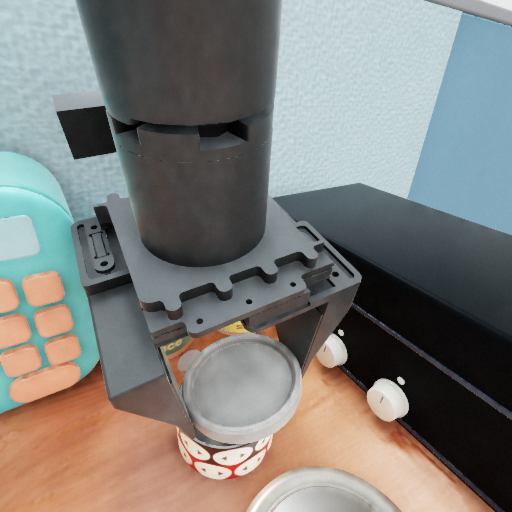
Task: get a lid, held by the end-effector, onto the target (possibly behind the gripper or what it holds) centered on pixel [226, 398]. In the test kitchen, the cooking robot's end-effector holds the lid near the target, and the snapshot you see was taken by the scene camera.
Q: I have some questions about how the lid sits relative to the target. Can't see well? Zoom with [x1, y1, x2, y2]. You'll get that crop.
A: [160, 242, 430, 512]
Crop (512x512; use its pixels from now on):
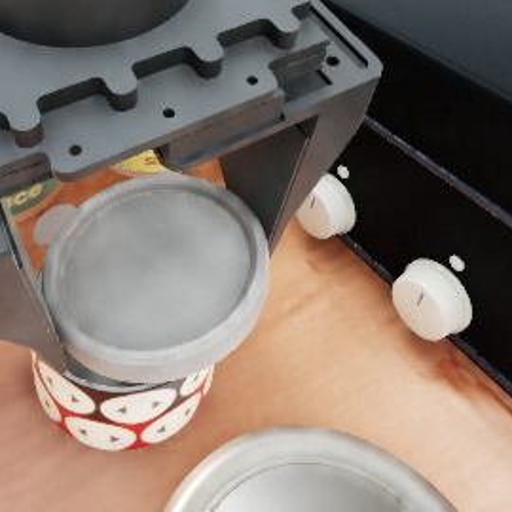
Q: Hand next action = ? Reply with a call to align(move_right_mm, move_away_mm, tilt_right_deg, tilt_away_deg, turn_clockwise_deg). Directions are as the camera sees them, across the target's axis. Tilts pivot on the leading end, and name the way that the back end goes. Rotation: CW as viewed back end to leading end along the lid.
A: align(-9.8, 7.5, 9, 0, 0)
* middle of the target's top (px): (125, 296)
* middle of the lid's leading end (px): (158, 273)
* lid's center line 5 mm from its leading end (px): (155, 262)
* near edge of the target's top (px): (120, 394)
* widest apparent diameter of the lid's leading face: 226 px
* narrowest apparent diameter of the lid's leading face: 188 px
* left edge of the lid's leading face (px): (48, 283)
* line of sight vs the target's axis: 37 deg
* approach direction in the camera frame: [-0.06, 0.87, 0.49]
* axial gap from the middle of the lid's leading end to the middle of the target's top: 20.8 mm
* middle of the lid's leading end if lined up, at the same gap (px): (126, 252)
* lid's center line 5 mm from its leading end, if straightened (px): (158, 262)
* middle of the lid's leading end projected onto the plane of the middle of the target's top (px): (155, 317)
